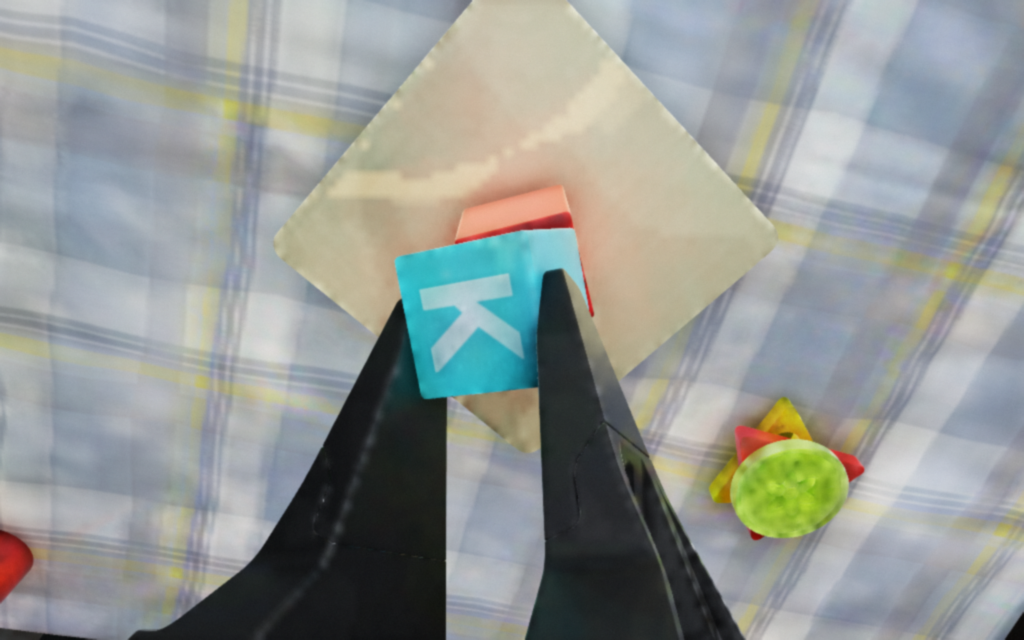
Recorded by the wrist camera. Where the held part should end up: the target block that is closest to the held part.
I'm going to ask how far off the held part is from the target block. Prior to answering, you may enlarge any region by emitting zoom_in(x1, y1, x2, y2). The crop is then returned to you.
zoom_in(360, 140, 700, 480)
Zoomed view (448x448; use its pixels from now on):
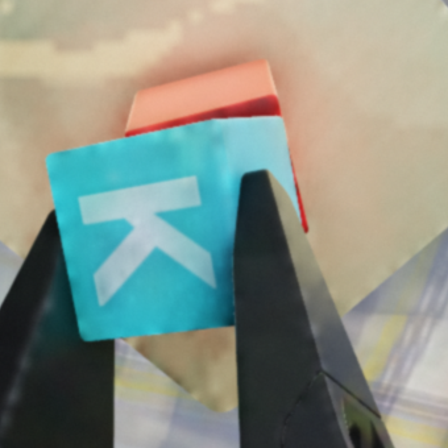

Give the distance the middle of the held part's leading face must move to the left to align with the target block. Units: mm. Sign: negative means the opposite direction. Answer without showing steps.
0.3
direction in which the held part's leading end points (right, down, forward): [0.38, -0.14, 0.91]
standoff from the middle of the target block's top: 13.9 mm
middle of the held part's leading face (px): (221, 212)
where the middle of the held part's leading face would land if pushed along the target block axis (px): (220, 184)
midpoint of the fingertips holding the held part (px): (161, 203)

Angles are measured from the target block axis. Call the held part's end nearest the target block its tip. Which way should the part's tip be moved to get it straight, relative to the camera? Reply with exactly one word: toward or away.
toward

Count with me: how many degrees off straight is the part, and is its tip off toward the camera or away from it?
16.2 degrees, away from the camera.

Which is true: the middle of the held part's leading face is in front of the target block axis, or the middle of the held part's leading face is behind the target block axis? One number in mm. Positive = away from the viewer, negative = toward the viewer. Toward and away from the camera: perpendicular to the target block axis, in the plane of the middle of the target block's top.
-0.3

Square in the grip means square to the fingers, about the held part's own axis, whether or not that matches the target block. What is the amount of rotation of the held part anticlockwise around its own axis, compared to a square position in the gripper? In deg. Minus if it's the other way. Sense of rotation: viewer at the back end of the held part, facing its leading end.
-0.5
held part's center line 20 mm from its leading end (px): (174, 227)
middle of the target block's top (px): (218, 185)
